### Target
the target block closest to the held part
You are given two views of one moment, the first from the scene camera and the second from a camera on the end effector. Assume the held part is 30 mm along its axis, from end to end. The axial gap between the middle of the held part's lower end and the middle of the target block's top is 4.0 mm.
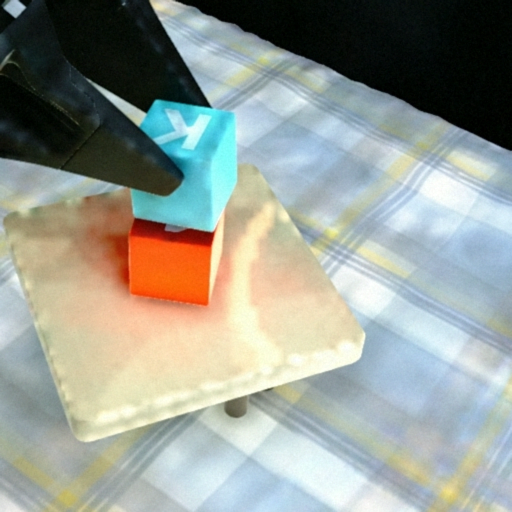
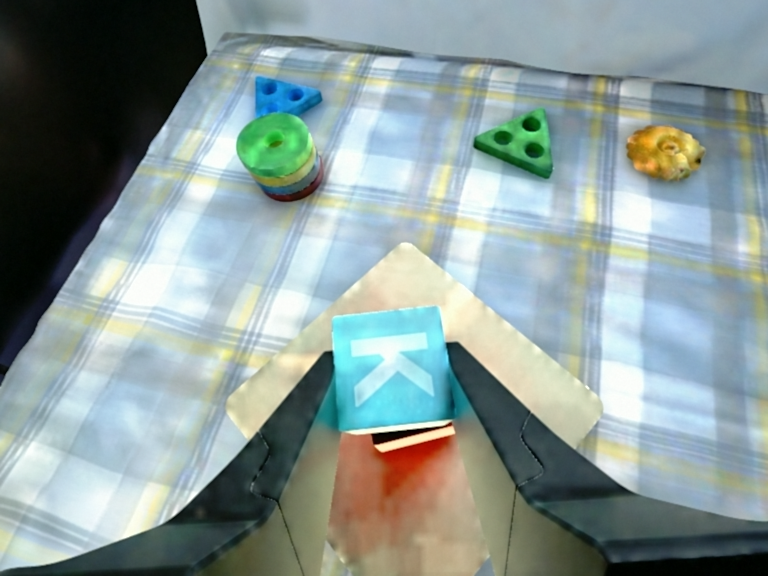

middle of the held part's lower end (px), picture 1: (186, 199)
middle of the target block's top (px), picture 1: (178, 213)
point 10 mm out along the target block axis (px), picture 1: (178, 191)
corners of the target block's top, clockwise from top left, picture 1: (146, 180), (225, 192), (212, 247), (127, 235)
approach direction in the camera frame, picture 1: [-0.07, 0.71, 0.70]
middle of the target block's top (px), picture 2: (407, 388)
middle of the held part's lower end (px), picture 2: (394, 382)
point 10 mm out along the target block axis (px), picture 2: (406, 382)
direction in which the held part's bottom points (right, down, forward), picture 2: [0.05, 0.35, 0.93]
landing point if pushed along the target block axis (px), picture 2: (395, 384)
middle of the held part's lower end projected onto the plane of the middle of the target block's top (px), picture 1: (186, 207)
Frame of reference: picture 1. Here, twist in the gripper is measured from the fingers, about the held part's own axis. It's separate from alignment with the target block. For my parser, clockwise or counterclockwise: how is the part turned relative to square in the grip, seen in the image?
counterclockwise
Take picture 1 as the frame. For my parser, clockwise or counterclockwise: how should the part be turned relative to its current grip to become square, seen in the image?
clockwise
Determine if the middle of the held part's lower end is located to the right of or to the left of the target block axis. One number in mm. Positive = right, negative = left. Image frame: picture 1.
3
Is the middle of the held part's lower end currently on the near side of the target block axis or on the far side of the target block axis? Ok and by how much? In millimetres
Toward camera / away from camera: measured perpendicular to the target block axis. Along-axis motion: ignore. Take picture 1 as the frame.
far side, 3 mm
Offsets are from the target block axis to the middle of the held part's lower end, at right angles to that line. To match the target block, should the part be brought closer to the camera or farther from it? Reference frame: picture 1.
Closer
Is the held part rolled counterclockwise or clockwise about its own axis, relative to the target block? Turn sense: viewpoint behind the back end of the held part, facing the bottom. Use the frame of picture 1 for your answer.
clockwise
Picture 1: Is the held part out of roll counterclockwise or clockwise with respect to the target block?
clockwise
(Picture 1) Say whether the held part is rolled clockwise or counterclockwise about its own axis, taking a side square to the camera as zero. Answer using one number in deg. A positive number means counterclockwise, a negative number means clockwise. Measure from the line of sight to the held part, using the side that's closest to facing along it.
-21
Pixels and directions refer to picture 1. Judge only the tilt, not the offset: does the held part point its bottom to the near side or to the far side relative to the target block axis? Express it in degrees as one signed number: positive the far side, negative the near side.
-1
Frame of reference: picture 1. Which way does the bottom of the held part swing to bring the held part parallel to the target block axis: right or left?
left
